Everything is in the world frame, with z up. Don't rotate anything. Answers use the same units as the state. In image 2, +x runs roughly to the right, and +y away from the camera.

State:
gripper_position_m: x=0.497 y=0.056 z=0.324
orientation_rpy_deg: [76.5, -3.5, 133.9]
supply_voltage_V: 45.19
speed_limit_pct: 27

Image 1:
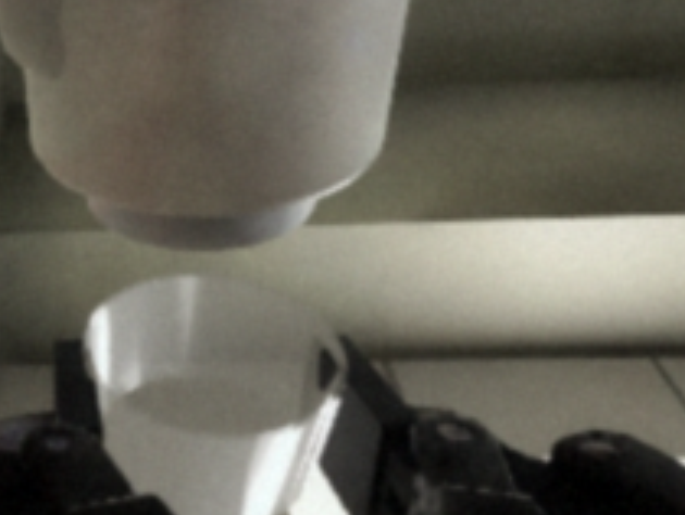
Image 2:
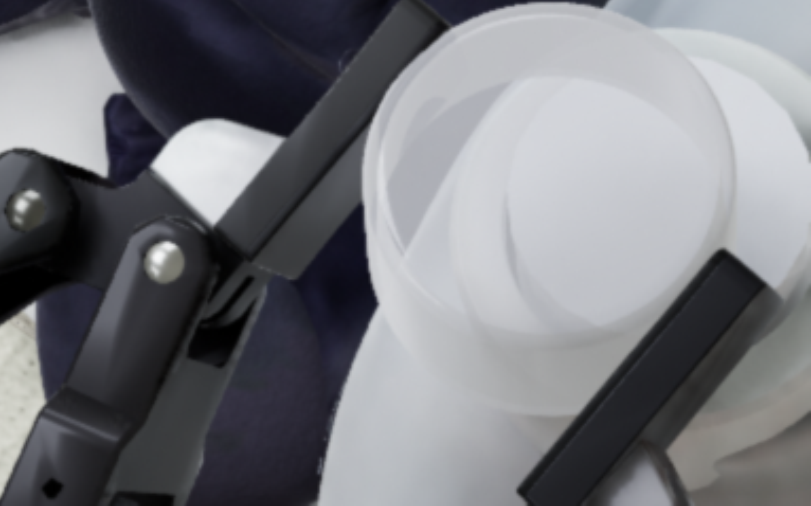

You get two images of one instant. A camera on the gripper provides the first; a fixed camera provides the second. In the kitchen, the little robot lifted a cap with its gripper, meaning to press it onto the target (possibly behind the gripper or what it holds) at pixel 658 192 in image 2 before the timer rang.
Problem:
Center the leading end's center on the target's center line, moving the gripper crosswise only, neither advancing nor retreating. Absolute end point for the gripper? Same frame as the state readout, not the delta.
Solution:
x=0.510 y=0.068 z=0.324
